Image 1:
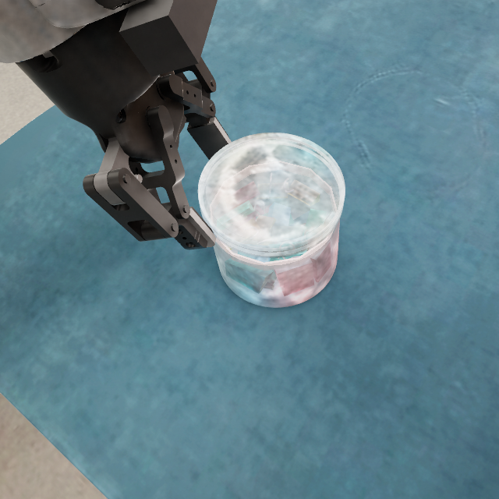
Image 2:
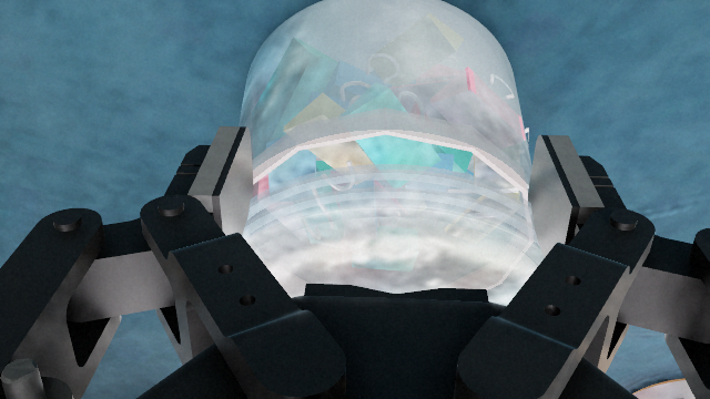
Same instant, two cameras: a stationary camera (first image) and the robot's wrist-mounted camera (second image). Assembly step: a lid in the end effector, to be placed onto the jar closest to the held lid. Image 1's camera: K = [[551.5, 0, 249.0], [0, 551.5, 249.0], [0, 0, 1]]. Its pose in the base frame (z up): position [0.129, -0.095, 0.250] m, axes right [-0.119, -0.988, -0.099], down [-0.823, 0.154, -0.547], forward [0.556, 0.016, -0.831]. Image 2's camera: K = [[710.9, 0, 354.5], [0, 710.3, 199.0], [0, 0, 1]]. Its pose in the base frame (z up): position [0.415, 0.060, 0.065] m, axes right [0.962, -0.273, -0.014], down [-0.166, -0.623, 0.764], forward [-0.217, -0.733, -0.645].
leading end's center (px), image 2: (386, 273)
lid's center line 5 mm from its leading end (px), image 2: (386, 287)
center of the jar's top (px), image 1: (272, 209)
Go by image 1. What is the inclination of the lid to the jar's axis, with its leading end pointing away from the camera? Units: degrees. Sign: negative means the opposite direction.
1
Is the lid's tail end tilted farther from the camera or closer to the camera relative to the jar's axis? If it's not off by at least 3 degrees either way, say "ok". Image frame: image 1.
ok
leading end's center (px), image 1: (271, 196)
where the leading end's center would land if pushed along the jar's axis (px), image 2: (385, 239)
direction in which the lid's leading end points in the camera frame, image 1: [0.04, 0.53, 0.85]
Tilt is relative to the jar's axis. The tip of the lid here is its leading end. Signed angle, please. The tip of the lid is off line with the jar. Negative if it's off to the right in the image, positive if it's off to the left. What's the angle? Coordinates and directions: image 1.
3°
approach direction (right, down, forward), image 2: [0.01, -0.76, 0.65]
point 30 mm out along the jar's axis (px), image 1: (269, 182)
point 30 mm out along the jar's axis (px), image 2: (382, 325)
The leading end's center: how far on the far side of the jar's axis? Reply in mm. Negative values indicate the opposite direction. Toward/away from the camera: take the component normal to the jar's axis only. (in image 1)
1
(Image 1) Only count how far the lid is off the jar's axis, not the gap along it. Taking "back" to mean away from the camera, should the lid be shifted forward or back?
forward
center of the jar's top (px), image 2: (381, 240)
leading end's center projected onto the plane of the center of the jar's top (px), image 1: (272, 207)
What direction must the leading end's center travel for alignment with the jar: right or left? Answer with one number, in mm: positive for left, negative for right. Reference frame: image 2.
1
